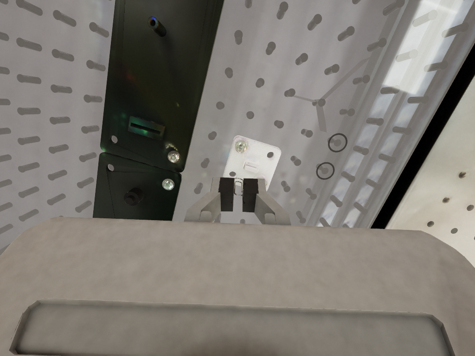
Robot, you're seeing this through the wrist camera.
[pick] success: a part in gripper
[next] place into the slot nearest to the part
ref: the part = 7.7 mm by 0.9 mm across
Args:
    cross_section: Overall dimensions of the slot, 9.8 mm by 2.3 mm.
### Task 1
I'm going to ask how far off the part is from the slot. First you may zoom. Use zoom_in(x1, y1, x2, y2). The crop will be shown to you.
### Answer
zoom_in(190, 120, 290, 220)
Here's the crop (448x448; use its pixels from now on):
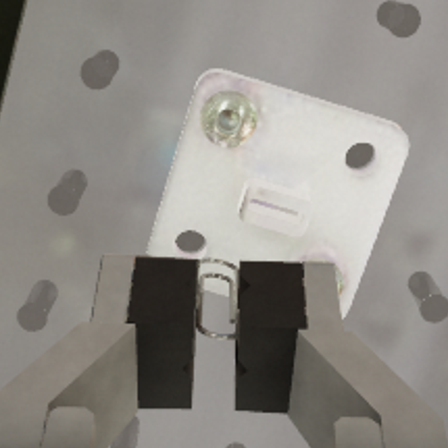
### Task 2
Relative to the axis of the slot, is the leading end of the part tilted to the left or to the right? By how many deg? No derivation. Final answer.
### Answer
0°
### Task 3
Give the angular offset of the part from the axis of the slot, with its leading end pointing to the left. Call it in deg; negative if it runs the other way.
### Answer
0
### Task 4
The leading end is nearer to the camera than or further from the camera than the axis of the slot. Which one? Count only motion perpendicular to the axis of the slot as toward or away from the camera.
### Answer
Further
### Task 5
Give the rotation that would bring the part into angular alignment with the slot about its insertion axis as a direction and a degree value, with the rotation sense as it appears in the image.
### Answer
clockwise 7 deg
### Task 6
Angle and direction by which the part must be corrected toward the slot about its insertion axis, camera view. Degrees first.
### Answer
7° clockwise
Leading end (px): (217, 260)
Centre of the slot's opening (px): (275, 211)
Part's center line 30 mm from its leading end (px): (215, 324)
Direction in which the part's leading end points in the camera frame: [0.01, -0.31, 0.95]
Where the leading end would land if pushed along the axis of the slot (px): (217, 251)
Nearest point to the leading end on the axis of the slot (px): (277, 219)
